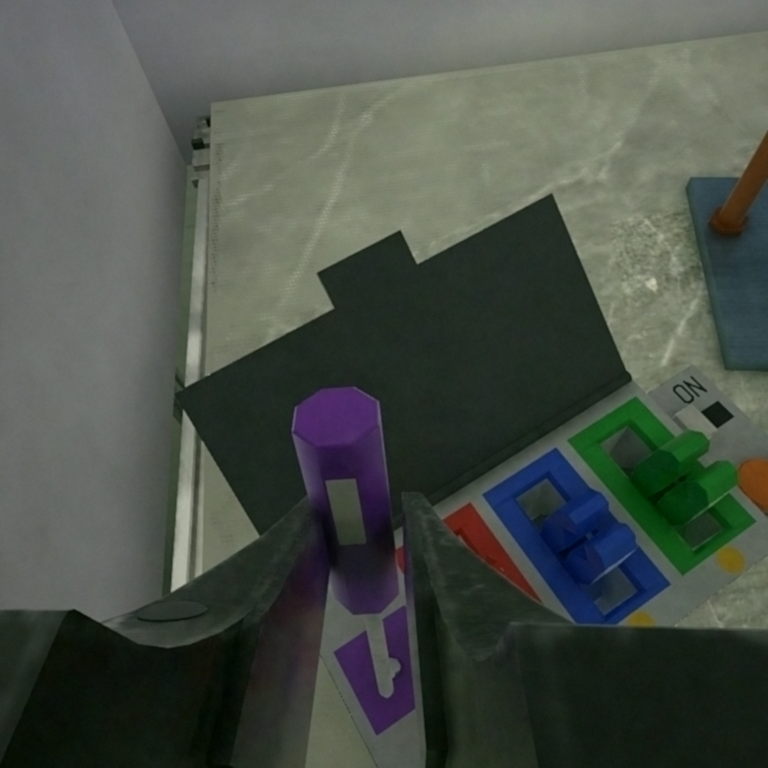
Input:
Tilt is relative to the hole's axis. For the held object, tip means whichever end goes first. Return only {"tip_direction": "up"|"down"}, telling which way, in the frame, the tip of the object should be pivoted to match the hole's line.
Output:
{"tip_direction": "up"}

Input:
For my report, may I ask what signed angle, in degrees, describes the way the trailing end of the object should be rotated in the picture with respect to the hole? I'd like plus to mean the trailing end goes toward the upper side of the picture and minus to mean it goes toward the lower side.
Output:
-20°

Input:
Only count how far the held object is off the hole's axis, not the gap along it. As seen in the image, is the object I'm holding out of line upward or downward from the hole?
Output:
downward

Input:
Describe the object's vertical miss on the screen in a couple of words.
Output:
Too far down
